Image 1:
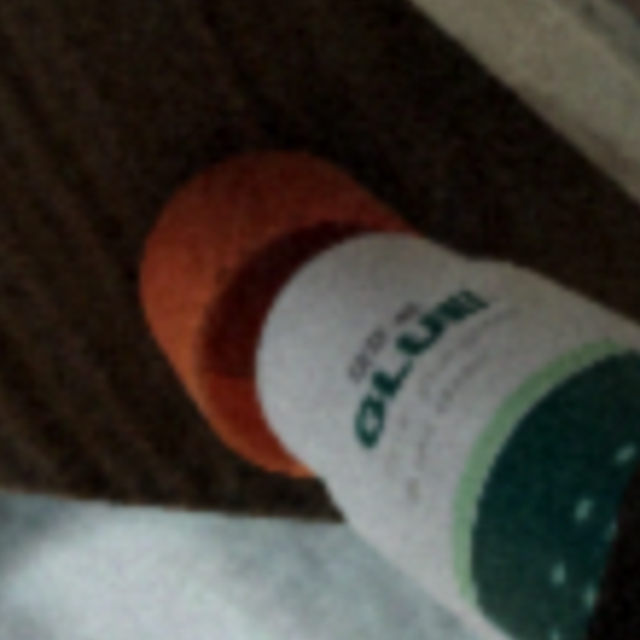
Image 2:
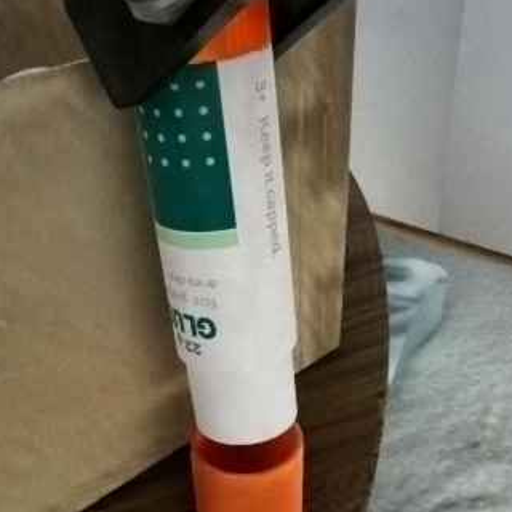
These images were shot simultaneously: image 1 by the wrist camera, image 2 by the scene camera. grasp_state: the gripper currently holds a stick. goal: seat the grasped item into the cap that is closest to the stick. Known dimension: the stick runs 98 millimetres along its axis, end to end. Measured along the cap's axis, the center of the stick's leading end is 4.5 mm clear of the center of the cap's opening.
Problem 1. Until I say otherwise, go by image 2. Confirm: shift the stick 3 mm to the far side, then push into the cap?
No. That move goes the wrong way. Swing the stick's rear end 4° right and 5° to the near side, pivoting on its leading end. Move the stick 3 mm to the near side. Then slide it straight in.
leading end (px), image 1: (378, 357)
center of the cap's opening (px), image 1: (331, 344)
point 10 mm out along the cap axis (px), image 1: (362, 380)
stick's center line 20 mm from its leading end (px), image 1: (466, 414)
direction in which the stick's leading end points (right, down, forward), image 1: [-0.48, -0.15, 0.87]
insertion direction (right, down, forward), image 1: [-0.41, -0.23, 0.88]
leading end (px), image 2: (246, 414)
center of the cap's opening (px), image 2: (246, 438)
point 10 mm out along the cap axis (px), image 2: (244, 404)
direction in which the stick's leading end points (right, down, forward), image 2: [0.12, 0.84, 0.52]
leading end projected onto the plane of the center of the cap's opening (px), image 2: (247, 429)
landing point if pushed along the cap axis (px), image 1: (363, 341)
